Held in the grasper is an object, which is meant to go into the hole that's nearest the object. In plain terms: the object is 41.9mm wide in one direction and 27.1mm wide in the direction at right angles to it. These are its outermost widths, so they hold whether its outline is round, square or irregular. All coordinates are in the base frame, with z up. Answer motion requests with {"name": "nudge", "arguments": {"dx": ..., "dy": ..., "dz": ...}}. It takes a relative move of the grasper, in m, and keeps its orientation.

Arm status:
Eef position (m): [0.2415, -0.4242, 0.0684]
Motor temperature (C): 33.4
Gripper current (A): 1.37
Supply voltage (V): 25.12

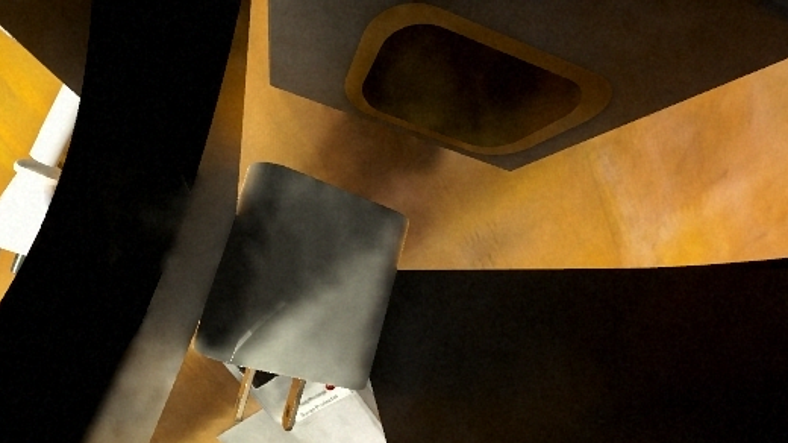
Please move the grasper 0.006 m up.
{"name": "nudge", "arguments": {"dx": 0.0000, "dy": 0.0000, "dz": 0.0060}}
